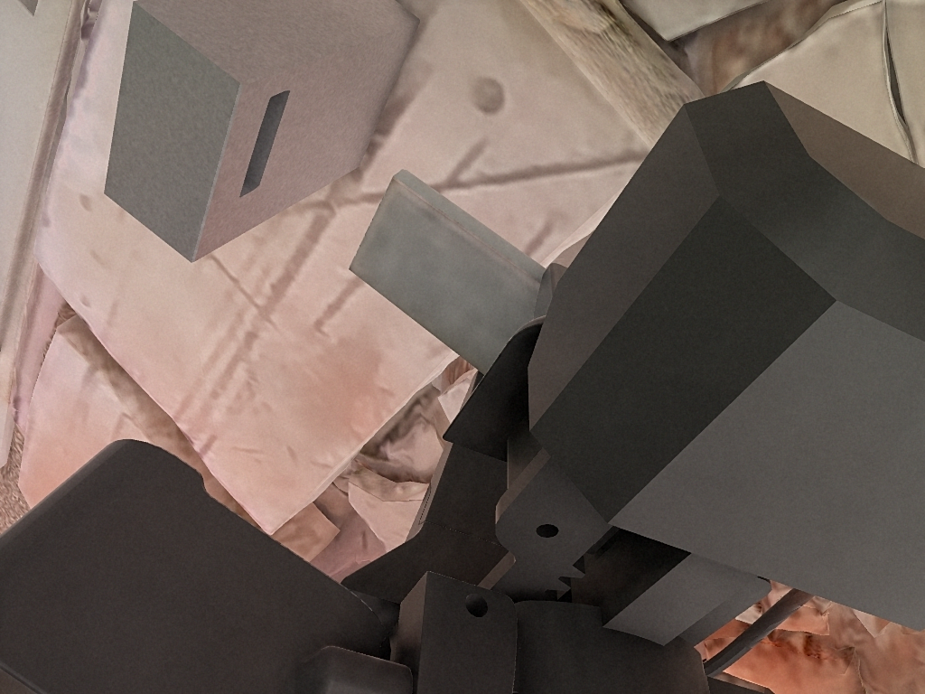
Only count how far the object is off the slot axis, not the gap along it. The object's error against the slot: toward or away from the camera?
Away
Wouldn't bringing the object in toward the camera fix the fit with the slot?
Yes
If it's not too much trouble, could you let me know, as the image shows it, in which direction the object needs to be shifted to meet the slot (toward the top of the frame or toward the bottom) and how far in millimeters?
Toward the bottom of the frame, 2.3 mm
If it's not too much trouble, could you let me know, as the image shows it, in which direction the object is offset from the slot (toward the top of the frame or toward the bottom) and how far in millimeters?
Toward the top of the frame, 2.3 mm
